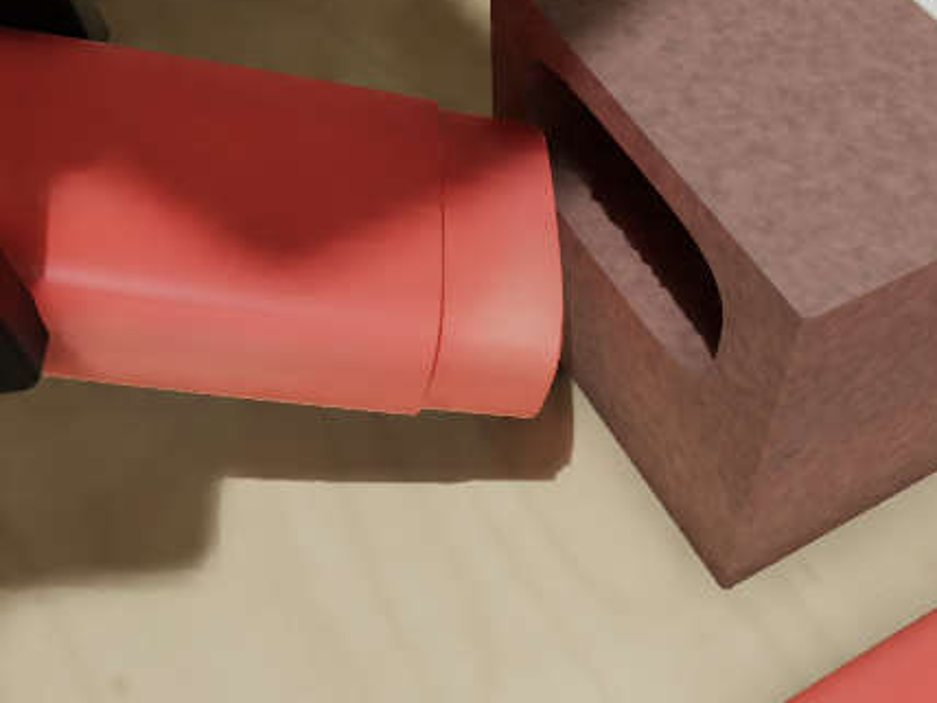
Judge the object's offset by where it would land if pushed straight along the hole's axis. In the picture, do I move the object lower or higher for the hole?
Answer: Move it higher in the picture.
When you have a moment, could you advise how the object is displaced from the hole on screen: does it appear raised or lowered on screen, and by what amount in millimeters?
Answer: Lowered, 2.3 mm
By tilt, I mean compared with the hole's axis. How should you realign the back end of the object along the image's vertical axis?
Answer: Tilt it down
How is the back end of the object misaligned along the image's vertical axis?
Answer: Tilted up
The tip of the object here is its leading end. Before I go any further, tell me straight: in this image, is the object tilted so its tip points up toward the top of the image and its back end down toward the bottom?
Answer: No
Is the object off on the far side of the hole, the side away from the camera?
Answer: Yes
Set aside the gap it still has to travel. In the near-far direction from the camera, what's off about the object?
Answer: It's too far from the camera.
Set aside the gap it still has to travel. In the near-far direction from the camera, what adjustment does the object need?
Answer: Move it nearer the camera.
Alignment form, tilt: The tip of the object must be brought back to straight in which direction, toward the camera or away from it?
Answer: The tip must be brought back 4.8° away from the camera.
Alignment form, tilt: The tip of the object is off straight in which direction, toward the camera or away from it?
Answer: The tip is off straight by 4.8° toward the camera.
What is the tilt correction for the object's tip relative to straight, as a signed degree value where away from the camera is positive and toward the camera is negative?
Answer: +4.8°
